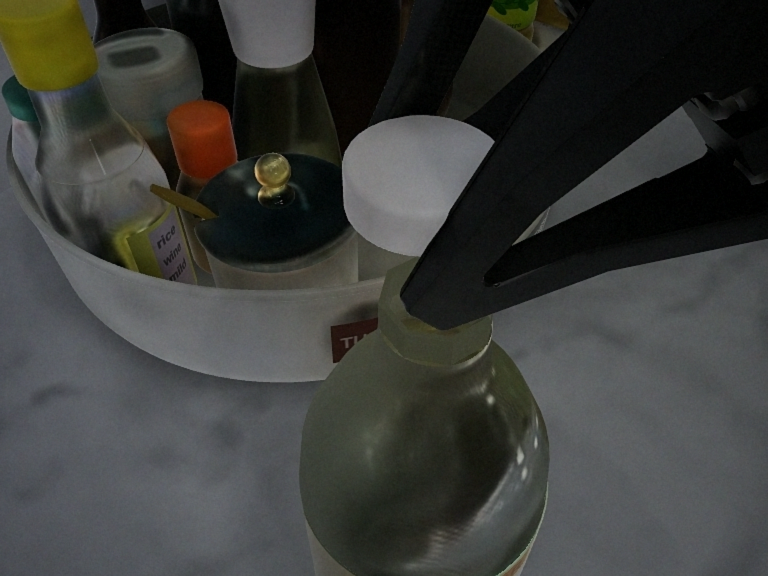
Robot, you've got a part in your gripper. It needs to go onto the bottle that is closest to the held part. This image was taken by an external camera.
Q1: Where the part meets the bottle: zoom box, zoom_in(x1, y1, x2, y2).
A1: zoom_in(260, 80, 520, 340)
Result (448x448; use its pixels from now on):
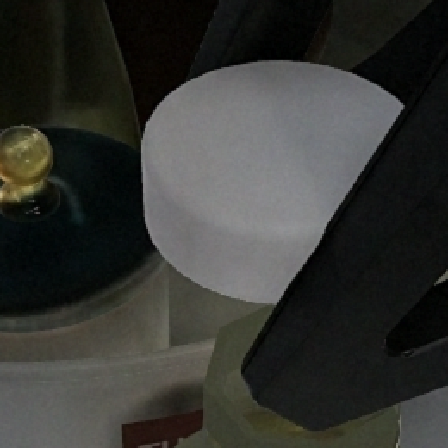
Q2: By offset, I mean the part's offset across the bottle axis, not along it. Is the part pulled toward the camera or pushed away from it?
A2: pushed
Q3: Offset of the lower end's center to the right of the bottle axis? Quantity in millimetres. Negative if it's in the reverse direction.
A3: -4.6
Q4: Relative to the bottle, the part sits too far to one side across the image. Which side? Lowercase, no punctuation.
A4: left
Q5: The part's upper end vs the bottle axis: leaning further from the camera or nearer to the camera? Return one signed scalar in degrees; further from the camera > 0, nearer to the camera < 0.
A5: 0
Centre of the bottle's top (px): (306, 371)
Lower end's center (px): (279, 216)
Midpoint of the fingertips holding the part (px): (223, 301)
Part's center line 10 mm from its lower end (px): (283, 146)
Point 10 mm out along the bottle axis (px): (311, 314)
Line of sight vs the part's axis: 49°
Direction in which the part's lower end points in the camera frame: [-0.01, 0.67, 0.74]
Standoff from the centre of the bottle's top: 19.3 mm
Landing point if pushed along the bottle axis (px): (272, 330)
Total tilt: 0°
